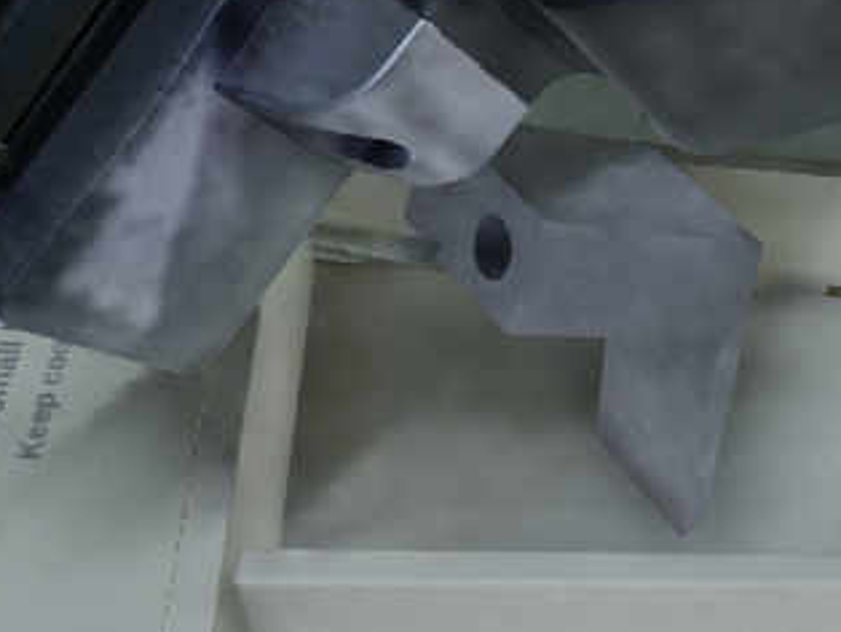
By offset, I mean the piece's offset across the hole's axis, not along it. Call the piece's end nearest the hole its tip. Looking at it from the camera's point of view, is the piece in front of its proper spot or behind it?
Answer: behind
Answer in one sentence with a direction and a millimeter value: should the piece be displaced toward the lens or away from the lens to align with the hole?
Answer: It should be displaced 5 mm toward the lens.
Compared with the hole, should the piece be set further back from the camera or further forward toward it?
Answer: Further forward
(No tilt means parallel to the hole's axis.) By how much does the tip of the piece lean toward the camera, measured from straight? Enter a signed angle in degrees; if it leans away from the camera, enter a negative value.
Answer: -20°
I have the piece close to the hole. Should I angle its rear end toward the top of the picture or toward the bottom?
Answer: Bottom
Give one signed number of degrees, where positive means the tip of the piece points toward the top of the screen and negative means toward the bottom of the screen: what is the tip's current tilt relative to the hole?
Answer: -3
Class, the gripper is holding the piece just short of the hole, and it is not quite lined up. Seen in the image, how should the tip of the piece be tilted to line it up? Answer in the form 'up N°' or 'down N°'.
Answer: up 3°
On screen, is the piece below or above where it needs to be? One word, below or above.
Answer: below
